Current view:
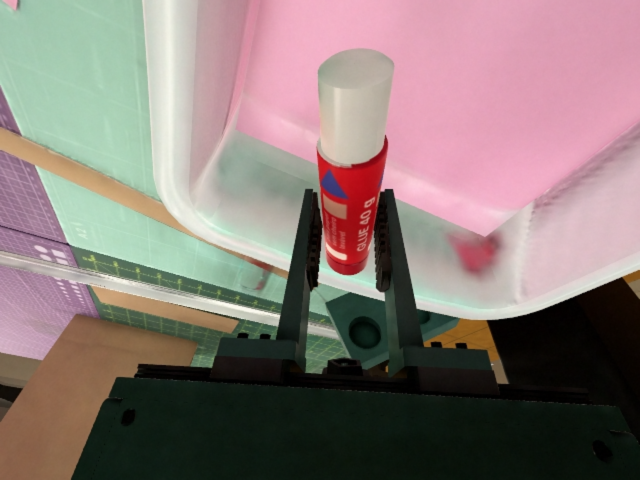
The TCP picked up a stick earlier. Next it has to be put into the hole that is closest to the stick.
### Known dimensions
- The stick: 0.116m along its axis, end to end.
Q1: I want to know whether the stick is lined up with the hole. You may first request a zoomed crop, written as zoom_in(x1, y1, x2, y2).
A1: zoom_in(210, 60, 540, 390)
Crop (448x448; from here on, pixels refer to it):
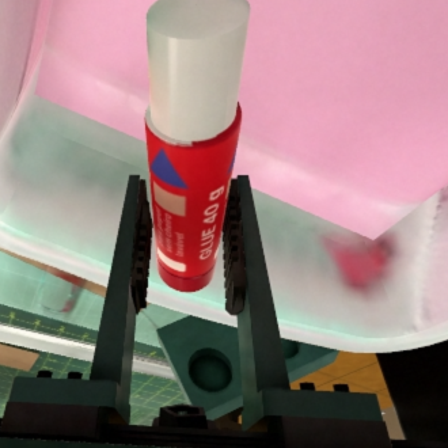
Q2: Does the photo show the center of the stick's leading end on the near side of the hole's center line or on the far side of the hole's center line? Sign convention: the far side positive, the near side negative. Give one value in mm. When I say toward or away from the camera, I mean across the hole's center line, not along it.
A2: 5
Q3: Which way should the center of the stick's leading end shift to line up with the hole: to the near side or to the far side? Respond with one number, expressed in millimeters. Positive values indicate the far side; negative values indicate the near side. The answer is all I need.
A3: -5
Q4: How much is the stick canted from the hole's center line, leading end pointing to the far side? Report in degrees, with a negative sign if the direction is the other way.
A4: 9
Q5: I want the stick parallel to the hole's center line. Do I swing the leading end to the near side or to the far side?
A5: near side
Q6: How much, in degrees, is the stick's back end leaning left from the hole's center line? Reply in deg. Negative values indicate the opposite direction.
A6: -1
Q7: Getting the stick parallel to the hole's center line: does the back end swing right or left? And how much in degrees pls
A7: left, 1°
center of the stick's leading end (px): (185, 266)
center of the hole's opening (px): (209, 369)
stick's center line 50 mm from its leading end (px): (181, 199)
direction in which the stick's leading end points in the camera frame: [0.11, 0.55, 0.83]
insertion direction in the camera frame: [0.13, 0.67, 0.73]
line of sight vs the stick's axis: 30°
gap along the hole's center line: 103 mm
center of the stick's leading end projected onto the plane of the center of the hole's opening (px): (194, 362)
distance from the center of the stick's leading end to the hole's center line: 11 mm
